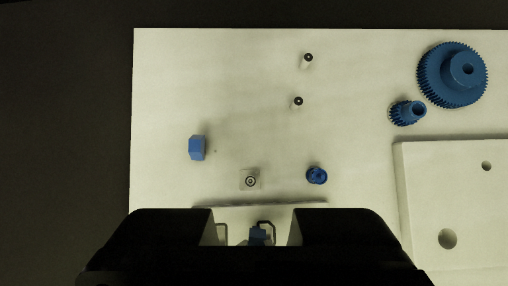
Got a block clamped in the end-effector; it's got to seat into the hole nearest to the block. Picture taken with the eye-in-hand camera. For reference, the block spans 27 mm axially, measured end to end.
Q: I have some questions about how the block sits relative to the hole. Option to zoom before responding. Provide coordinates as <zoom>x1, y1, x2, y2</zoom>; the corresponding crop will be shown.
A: <zoom>220, 186, 320, 286</zoom>
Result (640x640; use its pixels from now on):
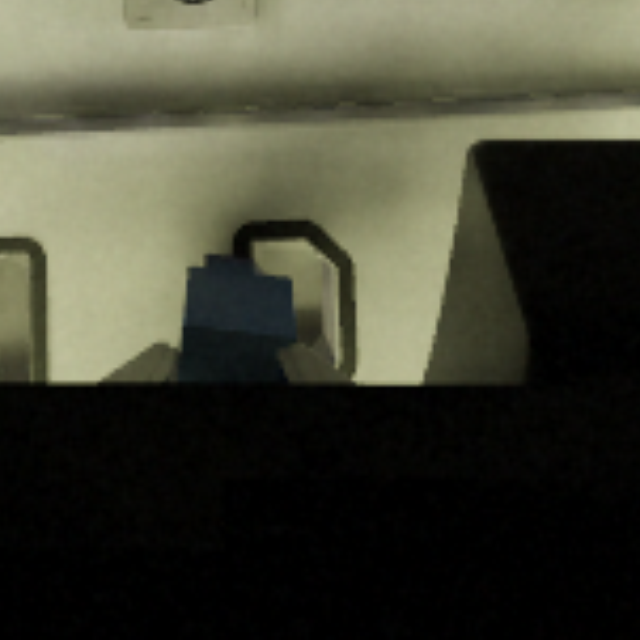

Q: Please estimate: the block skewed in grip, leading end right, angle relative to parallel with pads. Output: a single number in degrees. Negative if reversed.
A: 0

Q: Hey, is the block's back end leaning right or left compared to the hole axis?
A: left

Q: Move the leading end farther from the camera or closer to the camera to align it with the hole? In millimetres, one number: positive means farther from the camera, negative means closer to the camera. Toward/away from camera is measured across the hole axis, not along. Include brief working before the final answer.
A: Leading end at (230, 323), hole at (295, 318)
Gap along the axis ≈ 3.3 mm
Pushed straight in, it lands at (228, 314)
Its miss has a component of 24.3 px closer to the camera
Scale that way ≈ 8.18 px/mm
Offset = 24.3 / 8.18 = 3.0 mm
=> 3.0

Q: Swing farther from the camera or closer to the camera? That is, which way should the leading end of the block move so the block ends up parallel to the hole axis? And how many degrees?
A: farther, 4 degrees

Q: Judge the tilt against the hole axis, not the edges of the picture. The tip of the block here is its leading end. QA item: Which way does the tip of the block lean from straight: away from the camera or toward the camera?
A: The tip leans 4° toward the camera.
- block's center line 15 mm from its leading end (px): (229, 379)
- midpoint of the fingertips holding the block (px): (222, 376)
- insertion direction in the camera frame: [-0.06, 0.11, 0.99]
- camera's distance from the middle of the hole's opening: 19.2 cm
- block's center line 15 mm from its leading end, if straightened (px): (239, 365)
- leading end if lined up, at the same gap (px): (298, 326)
